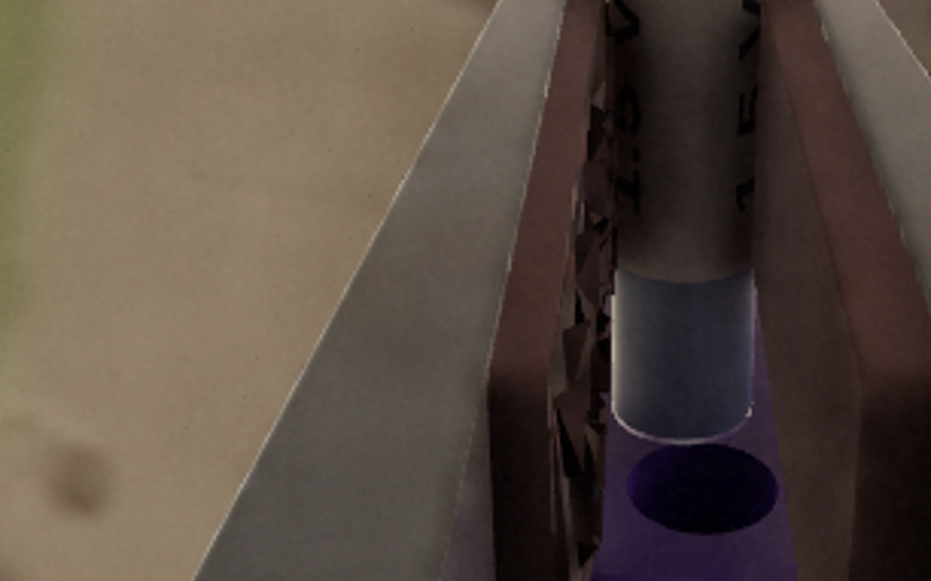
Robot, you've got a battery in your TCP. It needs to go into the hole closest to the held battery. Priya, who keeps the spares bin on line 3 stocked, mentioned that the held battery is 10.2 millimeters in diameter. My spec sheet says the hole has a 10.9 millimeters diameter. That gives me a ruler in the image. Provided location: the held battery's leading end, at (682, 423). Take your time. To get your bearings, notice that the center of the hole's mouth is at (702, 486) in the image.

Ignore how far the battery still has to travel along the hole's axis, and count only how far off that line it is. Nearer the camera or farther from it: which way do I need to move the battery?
Nearer the camera.

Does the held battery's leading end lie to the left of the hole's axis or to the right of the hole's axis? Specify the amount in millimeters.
Left, 1.7 mm

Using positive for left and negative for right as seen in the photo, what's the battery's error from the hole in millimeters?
+1.7 mm

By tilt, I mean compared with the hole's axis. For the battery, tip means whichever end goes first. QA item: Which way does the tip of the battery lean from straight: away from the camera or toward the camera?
The tip leans 2° toward the camera.

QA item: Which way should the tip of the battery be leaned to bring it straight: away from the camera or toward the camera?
The tip should be leaned 2° away from the camera.

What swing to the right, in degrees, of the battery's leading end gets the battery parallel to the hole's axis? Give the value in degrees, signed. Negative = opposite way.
-2

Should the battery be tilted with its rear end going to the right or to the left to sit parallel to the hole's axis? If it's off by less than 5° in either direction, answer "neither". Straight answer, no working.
neither
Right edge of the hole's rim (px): (778, 489)
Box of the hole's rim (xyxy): [627, 442, 778, 534]
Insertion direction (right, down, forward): [-0.05, 0.91, 0.42]
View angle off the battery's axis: 58°
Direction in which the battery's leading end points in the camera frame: [-0.02, 0.92, 0.40]
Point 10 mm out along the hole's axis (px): (709, 367)
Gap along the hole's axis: 2.4 mm
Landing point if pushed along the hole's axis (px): (680, 450)
